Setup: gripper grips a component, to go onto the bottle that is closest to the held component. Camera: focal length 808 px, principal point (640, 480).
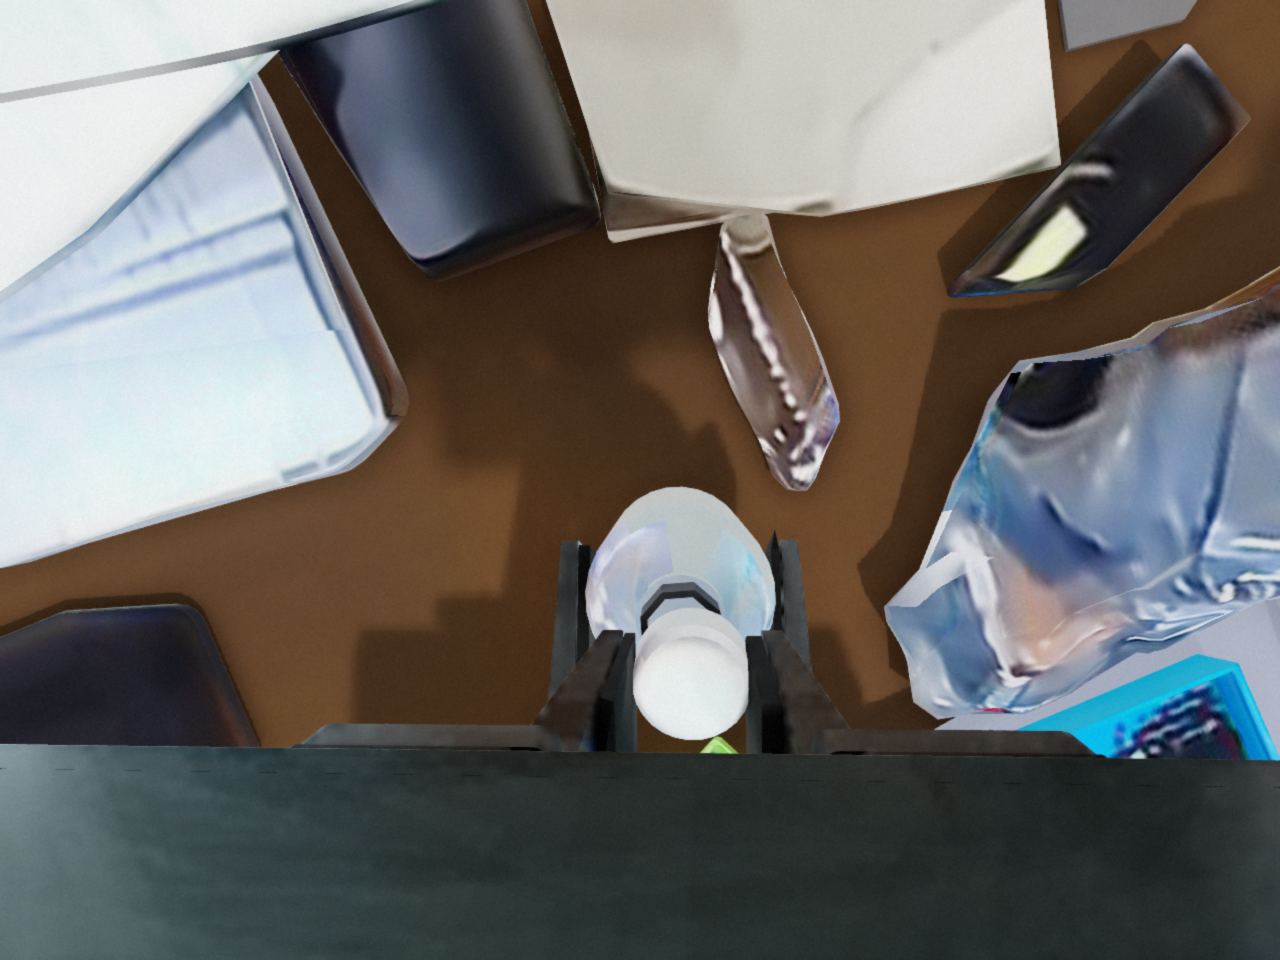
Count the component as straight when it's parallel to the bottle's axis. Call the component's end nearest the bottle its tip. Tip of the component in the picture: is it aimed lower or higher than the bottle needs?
higher
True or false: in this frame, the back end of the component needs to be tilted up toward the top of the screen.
True
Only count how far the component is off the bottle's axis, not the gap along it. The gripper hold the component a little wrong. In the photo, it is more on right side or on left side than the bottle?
Right side
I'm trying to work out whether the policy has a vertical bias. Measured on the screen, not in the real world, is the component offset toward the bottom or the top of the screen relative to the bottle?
Bottom
